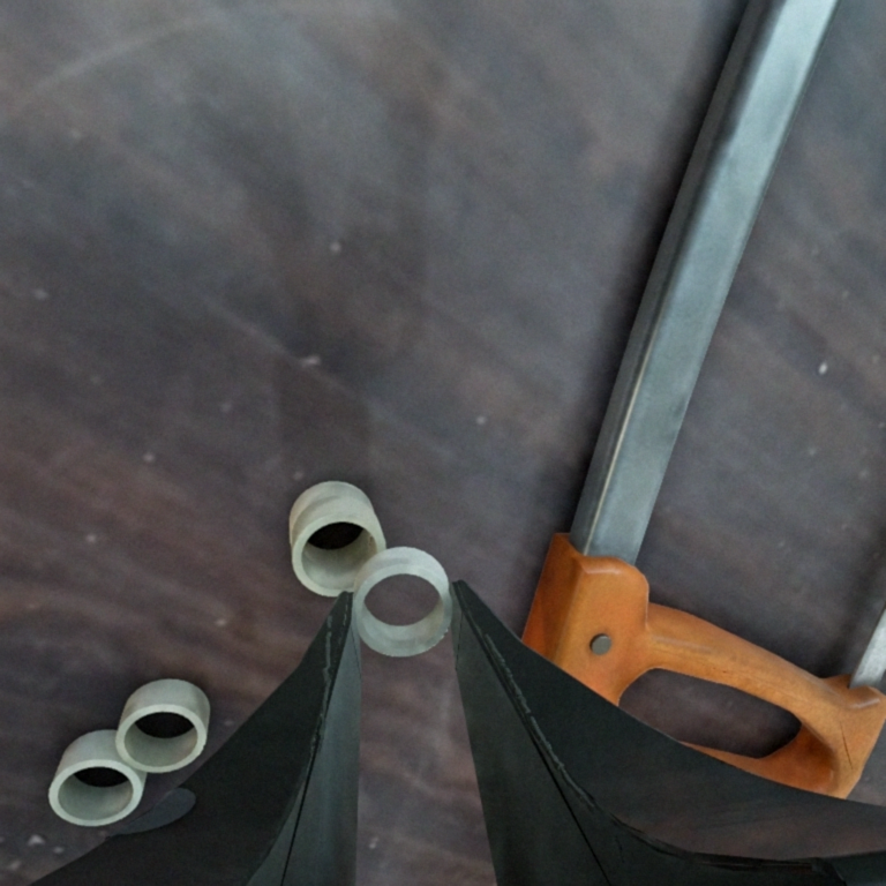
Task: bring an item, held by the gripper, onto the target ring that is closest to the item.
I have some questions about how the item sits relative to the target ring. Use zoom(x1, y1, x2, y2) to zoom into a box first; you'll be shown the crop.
zoom(200, 430, 580, 810)
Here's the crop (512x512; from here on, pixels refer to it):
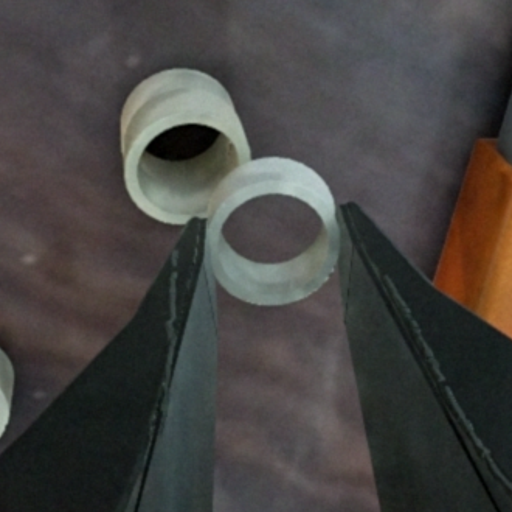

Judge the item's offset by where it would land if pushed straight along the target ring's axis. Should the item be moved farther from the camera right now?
No

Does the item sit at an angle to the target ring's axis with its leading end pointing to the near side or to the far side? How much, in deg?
7° to the far side

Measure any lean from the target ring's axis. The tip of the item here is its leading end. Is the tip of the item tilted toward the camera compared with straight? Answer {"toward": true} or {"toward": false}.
{"toward": false}

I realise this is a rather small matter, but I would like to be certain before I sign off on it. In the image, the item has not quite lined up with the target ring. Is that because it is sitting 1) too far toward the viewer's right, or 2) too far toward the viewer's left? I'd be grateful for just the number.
1

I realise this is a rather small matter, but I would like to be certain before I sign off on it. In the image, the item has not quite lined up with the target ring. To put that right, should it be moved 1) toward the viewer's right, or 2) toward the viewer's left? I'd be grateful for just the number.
2

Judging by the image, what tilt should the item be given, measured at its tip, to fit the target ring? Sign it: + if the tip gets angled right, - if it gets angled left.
-7°

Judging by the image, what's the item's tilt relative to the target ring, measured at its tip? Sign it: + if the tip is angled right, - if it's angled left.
7°
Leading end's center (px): (271, 217)
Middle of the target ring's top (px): (188, 169)
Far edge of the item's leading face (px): (284, 273)
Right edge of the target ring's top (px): (250, 152)
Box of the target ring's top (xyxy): [123, 111, 251, 225]
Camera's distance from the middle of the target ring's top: 14.9 cm
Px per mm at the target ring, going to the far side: 5.3
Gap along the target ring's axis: 7.3 mm
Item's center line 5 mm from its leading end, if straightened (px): (276, 233)
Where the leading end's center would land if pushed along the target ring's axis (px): (263, 194)
